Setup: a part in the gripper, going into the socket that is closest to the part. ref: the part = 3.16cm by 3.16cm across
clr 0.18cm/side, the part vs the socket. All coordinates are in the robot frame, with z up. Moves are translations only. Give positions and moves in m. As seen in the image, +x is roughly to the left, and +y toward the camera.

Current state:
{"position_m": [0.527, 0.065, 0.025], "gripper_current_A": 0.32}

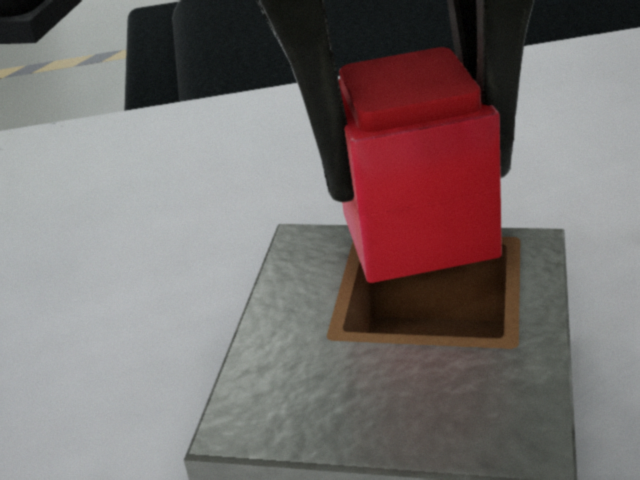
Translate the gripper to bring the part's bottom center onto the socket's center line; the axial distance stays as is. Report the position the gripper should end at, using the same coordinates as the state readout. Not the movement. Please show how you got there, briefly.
Now at [0.527, 0.065, 0.025]
Move by [-0.002, 0.013, 0.000]
x: 0.527 - 0.002 = 0.525
y: 0.065 + 0.013 = 0.078
z: 0.025 + 0.000 = 0.025
=> [0.525, 0.078, 0.025]
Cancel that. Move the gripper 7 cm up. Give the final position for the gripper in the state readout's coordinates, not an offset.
[0.527, 0.065, 0.095]
